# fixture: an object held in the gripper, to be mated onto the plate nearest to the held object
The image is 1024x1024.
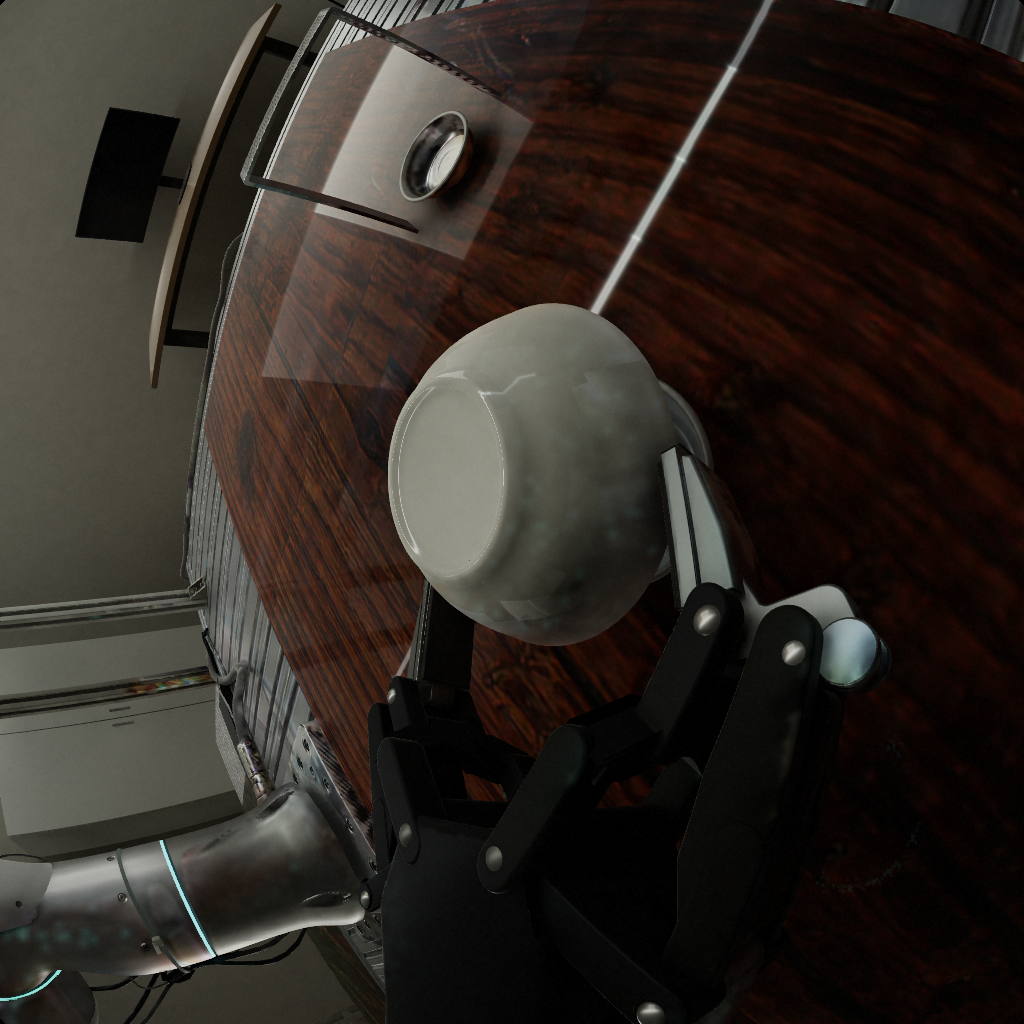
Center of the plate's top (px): [608, 479]
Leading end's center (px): [527, 475]
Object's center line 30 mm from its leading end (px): [445, 477]
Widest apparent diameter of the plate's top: 221 px
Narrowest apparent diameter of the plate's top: 187 px
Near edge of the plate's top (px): [714, 481]
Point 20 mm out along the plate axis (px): [574, 478]
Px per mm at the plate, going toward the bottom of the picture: 2.9
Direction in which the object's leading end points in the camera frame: [0.72, -0.06, 0.69]
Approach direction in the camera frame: [0.69, -0.05, 0.73]

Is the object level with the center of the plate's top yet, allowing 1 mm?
No
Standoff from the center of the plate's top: 36 mm
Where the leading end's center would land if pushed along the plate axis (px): [595, 476]
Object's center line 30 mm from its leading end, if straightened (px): [448, 475]

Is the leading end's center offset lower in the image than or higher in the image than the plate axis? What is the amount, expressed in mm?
Higher, 1 mm

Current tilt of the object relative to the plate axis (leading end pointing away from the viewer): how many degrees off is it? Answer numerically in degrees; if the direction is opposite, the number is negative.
-2

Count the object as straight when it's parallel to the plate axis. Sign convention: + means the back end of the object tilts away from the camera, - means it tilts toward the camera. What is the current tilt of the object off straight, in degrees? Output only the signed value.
+2

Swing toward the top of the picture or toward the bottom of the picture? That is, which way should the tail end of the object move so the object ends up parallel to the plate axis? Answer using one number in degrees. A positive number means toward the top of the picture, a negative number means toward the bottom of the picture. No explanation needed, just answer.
1

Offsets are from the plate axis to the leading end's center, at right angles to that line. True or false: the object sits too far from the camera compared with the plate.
True

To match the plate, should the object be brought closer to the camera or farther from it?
Closer
